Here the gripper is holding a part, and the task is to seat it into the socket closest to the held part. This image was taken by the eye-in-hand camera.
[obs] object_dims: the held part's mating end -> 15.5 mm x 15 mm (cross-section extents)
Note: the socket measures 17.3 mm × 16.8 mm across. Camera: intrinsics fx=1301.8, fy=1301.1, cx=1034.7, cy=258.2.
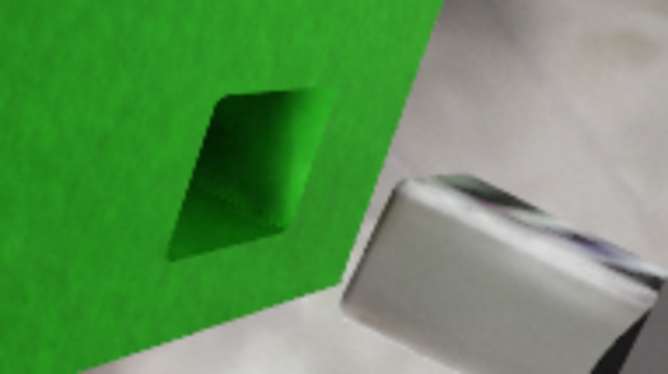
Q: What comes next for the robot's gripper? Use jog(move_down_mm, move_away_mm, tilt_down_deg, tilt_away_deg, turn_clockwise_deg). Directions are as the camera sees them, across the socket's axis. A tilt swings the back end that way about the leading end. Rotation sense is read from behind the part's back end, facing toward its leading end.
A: jog(0.2, -2.8, 1, -7, -8)
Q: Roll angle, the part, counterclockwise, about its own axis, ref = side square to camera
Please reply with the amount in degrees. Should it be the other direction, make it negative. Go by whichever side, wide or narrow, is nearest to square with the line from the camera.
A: 16
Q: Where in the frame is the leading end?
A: (398, 236)
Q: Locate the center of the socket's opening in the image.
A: (256, 169)
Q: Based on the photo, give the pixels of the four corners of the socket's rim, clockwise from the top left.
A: (217, 95), (340, 84), (288, 231), (162, 264)
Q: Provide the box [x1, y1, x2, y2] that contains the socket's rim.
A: [162, 84, 340, 264]
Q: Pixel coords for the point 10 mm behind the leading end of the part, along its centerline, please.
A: (494, 282)
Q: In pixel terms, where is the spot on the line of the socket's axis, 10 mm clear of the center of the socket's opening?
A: (350, 215)
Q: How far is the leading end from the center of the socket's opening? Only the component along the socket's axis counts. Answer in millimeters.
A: 14 mm
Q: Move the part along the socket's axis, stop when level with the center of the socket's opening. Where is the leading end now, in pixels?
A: (271, 174)
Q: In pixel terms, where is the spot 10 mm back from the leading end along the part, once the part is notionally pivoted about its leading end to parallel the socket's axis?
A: (490, 282)
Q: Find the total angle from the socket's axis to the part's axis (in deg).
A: 7
